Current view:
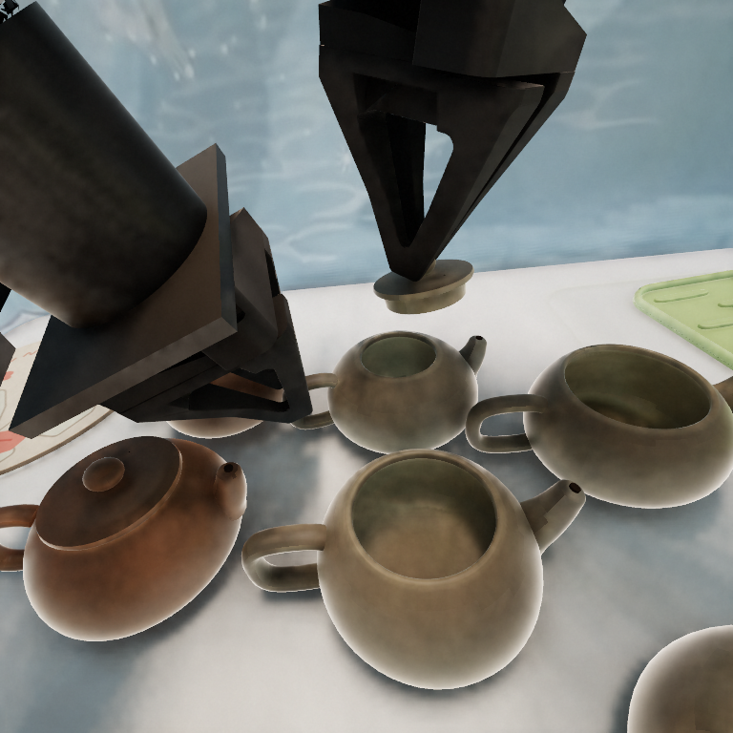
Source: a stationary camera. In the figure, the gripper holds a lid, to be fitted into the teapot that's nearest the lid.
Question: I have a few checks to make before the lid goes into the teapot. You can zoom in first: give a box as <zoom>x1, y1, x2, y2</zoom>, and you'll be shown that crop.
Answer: <zoom>340, 220, 550, 430</zoom>
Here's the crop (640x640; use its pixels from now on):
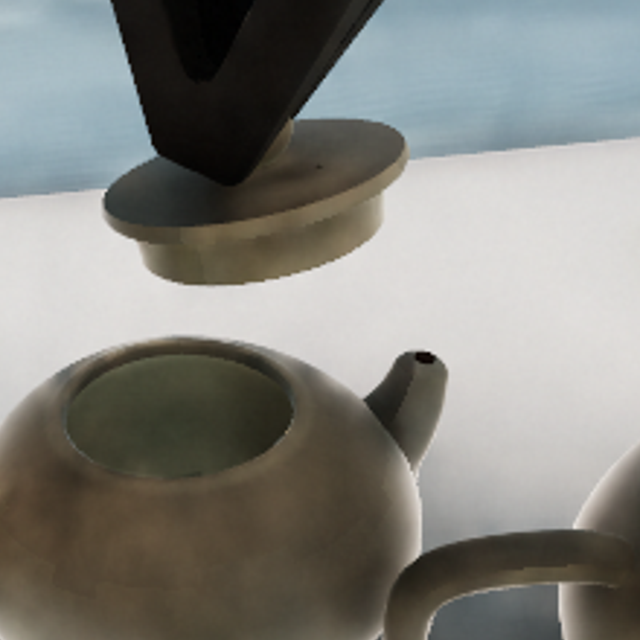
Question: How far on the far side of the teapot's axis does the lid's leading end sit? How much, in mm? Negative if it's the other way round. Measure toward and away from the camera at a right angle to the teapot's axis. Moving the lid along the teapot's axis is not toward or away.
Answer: -6.3
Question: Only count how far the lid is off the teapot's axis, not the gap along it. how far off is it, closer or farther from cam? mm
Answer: closer, 6.3 mm
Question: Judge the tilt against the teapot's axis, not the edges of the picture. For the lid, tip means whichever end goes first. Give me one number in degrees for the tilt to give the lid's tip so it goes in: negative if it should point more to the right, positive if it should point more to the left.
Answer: +7°
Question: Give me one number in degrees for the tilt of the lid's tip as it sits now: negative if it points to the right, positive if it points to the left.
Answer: -7°
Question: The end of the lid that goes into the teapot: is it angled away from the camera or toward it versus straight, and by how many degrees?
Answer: Toward the camera, 7°
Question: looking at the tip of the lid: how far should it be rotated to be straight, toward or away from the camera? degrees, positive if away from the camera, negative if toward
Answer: +7°
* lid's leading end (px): (261, 236)
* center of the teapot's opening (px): (176, 405)
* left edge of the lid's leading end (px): (142, 260)
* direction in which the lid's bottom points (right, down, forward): [0.23, 0.85, 0.46]
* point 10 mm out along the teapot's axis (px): (172, 355)
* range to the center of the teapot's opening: 20.6 cm
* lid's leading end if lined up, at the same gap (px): (161, 225)
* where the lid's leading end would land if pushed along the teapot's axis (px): (266, 421)
